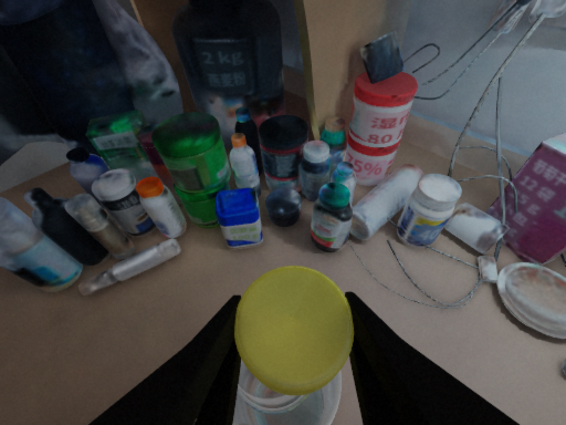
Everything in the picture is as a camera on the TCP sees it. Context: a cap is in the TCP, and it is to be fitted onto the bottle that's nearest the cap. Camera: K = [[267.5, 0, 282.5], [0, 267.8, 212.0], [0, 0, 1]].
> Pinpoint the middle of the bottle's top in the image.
(269, 344)

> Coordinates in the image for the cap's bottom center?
(293, 332)

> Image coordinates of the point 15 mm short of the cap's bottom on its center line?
(293, 321)

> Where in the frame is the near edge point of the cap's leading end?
(310, 393)

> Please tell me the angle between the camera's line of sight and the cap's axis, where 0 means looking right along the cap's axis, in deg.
14°

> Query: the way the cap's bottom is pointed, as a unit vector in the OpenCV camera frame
[0.04, 0.61, 0.79]

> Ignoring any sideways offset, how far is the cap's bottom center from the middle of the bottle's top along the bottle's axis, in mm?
8 mm

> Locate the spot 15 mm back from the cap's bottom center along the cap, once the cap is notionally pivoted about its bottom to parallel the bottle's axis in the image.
(292, 319)

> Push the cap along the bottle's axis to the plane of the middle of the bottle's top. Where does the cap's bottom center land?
(294, 337)

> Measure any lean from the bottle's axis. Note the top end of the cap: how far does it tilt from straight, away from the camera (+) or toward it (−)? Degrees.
-3°

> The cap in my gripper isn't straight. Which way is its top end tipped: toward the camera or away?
Toward the camera.
